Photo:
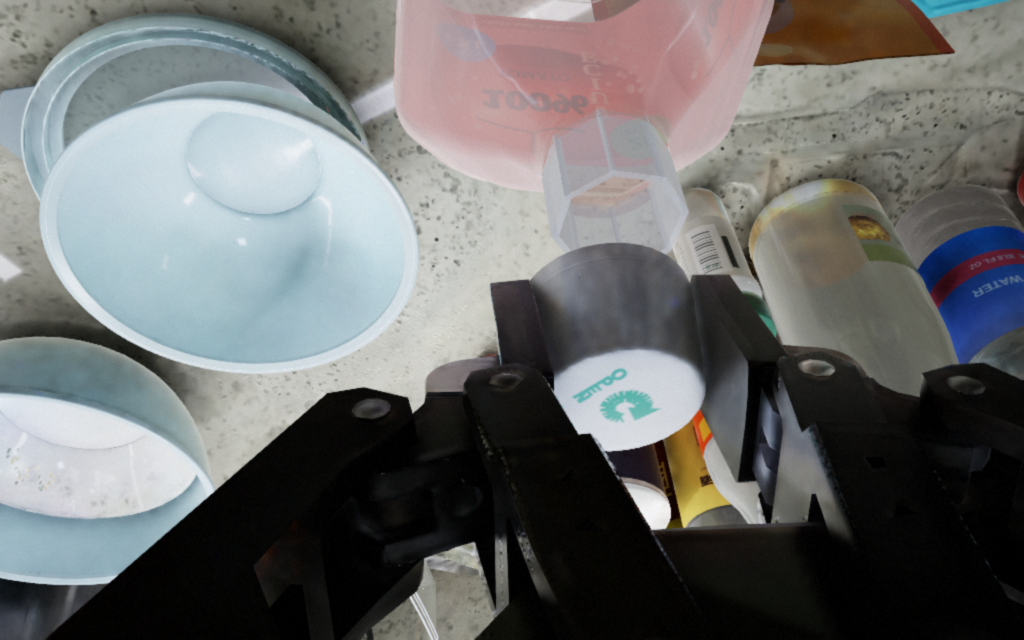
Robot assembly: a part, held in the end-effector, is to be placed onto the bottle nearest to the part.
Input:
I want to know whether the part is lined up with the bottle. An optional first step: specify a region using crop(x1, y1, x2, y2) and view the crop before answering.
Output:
crop(410, 90, 750, 430)
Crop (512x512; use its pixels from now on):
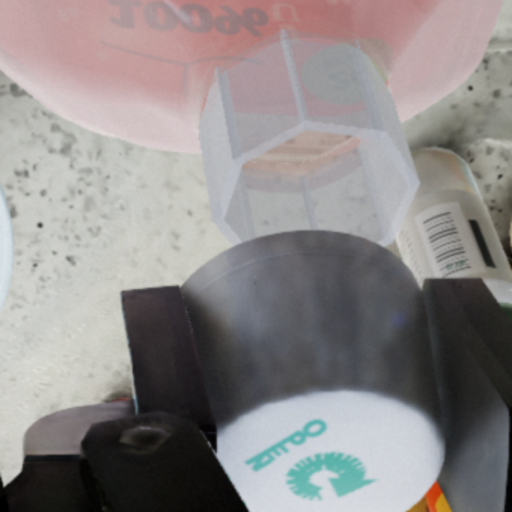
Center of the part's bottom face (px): [292, 325]
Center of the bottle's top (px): [315, 202]
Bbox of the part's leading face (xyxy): [162, 228, 423, 409]
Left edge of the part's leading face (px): [165, 351]
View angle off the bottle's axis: 42 deg
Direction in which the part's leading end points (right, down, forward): [-0.06, -0.73, 0.68]
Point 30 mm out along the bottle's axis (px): [355, 370]
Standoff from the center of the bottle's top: 17.2 mm
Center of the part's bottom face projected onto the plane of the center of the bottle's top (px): [273, 233]

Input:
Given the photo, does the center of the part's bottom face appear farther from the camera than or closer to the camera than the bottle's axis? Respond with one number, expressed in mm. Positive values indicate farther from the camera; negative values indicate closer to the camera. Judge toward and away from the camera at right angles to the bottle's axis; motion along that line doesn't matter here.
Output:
3.7

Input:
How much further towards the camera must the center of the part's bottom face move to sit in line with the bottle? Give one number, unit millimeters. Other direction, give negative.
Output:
3.7

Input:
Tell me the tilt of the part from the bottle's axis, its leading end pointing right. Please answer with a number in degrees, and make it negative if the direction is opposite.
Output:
1
